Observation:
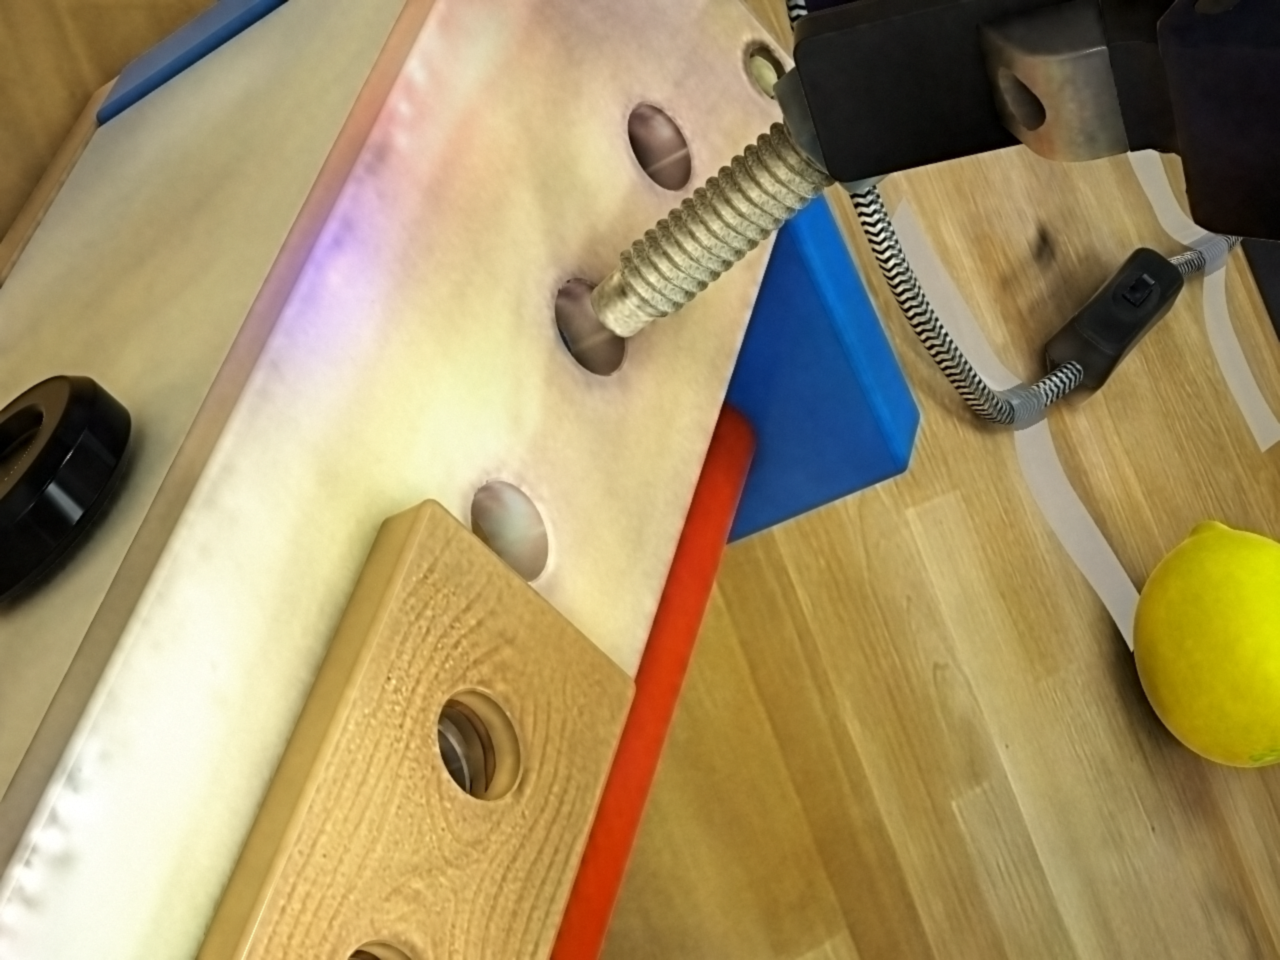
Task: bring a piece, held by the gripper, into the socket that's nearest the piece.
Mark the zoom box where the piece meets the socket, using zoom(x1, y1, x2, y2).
zoom(470, 150, 830, 510)
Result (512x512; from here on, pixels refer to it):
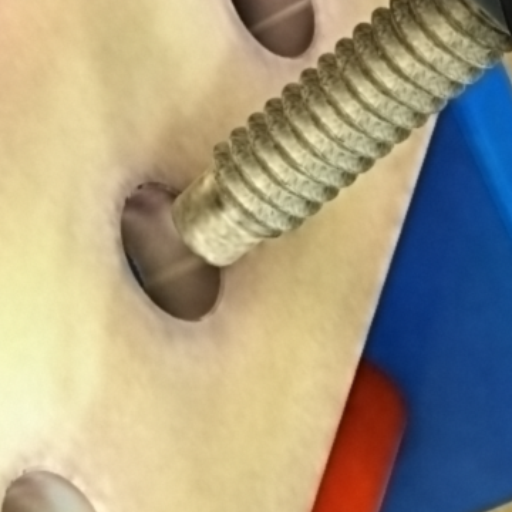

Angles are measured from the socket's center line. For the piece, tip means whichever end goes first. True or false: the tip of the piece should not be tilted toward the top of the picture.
False

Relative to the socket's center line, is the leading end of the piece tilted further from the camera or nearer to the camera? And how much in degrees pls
Nearer, 9°

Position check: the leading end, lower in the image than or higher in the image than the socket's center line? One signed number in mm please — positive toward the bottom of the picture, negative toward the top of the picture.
-0.4

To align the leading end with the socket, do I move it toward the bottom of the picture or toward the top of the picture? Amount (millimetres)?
Down, 0.4 mm

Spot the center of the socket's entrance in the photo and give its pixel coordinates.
[173, 251]

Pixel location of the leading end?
[198, 234]

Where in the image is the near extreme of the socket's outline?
[133, 271]

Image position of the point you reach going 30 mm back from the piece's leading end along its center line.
[415, 53]

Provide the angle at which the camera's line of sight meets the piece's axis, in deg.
63°

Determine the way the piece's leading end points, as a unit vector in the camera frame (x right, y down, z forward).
[-0.69, 0.54, 0.48]

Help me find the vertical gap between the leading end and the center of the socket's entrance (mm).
4.2 mm

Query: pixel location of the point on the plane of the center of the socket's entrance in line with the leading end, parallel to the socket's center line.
[168, 250]
